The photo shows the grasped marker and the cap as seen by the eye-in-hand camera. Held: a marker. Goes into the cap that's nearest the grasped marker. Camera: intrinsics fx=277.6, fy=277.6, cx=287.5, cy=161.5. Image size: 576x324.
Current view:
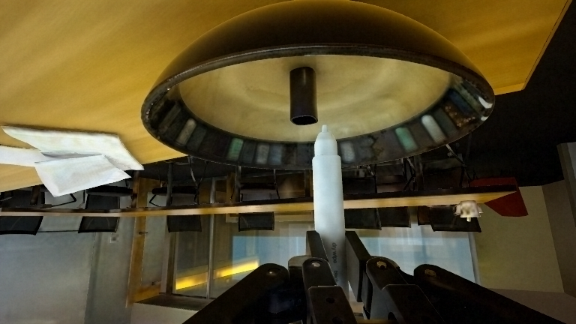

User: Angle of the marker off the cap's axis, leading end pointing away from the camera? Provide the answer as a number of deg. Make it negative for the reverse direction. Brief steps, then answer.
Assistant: If it were straight, the marker would be seen about 70° from end-on
It's seen about 63° from end-on
Its tail end leans 70 - 63 = 7° toward the camera, so its leading end points away from the camera
Final answer: +7
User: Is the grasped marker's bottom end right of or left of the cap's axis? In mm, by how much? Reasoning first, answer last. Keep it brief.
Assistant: Leading end at (324, 125), cap at (304, 120)
Gap along the axis ≈ 2.5 mm
Pushed straight in, it lands at (324, 121)
Its miss has a component of 20.2 px right
Scale that way ≈ 1.48 px/mm
Offset = 20.2 / 1.48 = 13.6 mm
Final answer: Right, 13.6 mm
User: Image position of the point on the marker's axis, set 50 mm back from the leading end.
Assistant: (328, 196)
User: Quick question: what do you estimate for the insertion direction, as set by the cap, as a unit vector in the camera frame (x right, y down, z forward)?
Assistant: [-0.02, -0.98, 0.21]
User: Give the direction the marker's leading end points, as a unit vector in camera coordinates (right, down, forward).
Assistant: [0.00, -0.94, 0.34]
